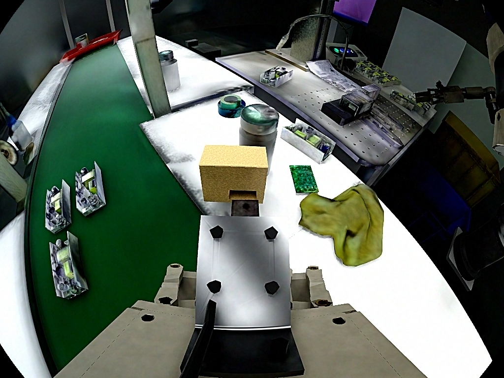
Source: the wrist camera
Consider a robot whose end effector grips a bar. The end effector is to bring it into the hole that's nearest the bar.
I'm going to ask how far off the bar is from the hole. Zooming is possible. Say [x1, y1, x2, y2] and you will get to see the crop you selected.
[210, 150, 310, 250]
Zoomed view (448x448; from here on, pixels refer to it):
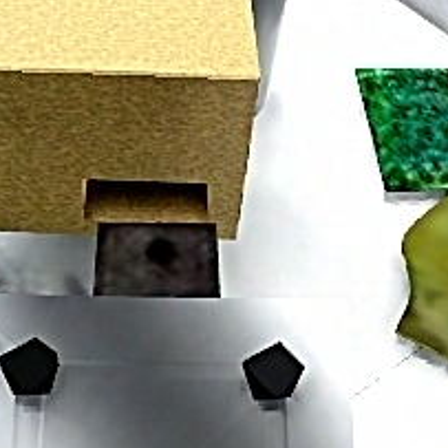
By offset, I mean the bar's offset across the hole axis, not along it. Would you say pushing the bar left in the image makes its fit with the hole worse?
No
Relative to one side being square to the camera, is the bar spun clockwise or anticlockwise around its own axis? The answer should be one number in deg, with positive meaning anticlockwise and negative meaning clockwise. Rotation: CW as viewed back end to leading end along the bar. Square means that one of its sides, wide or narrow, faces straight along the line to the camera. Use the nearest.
-0.1
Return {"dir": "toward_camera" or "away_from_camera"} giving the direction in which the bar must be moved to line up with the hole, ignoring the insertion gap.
{"dir": "away_from_camera"}
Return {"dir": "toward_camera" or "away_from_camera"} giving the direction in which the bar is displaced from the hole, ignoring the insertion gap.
{"dir": "toward_camera"}
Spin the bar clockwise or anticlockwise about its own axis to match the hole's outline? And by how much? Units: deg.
1.7° clockwise
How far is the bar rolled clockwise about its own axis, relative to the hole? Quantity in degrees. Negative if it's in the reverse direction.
-1.7
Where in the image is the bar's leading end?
(157, 236)
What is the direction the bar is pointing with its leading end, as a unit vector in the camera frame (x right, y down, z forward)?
[-0.02, -0.68, 0.73]
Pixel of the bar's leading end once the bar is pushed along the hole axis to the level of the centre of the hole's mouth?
(158, 180)
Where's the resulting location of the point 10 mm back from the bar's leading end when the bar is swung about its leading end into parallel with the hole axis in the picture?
(156, 265)
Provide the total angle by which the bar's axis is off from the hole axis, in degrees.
0.3
